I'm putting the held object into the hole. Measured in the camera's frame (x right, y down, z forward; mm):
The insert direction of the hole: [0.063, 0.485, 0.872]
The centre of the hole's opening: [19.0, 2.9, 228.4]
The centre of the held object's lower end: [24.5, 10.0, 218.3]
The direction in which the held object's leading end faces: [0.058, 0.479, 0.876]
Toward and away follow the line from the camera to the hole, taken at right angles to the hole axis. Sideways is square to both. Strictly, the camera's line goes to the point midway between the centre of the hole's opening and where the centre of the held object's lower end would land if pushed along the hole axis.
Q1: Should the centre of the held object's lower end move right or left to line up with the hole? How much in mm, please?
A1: 7 mm left
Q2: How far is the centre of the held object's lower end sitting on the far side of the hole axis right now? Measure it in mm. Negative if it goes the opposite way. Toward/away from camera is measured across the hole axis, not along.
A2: -11
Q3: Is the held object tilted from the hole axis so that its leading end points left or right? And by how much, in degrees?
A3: 0°
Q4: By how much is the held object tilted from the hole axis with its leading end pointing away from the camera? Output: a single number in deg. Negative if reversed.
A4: 0
